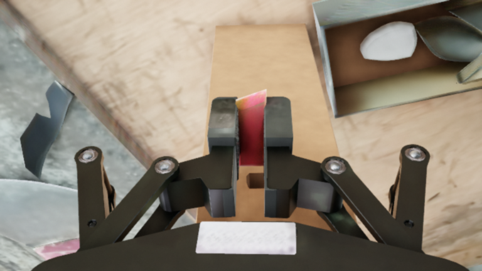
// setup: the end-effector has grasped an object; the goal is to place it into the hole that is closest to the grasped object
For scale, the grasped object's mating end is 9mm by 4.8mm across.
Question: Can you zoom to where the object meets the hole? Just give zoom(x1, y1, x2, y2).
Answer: zoom(140, 40, 350, 250)
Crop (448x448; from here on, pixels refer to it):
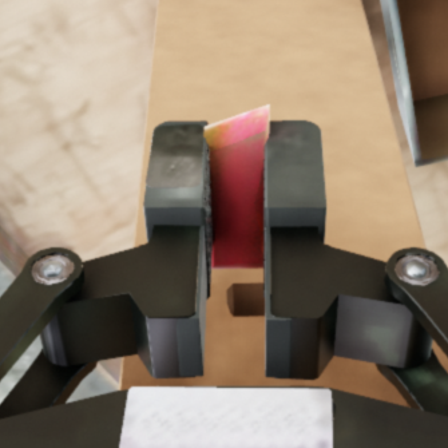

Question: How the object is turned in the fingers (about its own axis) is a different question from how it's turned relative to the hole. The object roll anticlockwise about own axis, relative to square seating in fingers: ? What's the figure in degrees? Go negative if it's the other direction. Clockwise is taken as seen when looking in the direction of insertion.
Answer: 0

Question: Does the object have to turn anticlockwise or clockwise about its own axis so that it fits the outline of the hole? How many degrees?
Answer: anticlockwise, 2°
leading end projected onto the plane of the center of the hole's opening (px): [239, 318]
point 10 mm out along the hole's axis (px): [263, 253]
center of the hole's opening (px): [263, 299]

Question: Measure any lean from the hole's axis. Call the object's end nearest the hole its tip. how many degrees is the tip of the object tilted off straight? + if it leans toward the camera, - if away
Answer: +2°
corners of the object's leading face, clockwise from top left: [210, 255], [267, 255], [267, 273], [209, 273]
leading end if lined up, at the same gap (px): [263, 245]
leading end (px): [238, 264]

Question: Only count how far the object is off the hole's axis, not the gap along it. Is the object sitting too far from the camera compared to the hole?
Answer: No

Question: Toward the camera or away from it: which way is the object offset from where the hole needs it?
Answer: Toward
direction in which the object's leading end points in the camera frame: [0.03, 0.81, 0.59]
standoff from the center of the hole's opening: 12 mm
